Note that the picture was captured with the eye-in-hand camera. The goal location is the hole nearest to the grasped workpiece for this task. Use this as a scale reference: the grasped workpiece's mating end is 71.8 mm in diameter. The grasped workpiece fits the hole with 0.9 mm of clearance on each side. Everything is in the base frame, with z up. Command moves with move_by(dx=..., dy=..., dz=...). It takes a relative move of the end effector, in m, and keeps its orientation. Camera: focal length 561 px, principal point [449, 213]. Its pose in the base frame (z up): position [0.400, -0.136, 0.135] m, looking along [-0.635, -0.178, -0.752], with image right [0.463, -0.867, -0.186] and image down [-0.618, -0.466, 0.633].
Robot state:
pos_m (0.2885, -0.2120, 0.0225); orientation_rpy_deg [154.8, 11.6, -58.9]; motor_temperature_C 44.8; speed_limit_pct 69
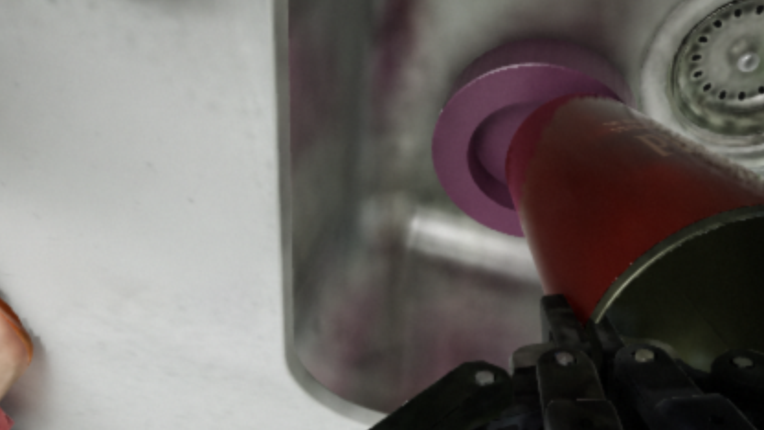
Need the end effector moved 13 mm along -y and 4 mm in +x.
move_by(dx=0.0040, dy=-0.0130, dz=0.0000)

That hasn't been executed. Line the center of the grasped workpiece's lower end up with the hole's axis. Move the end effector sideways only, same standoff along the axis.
move_by(dx=-0.0248, dy=0.0088, dz=0.0000)
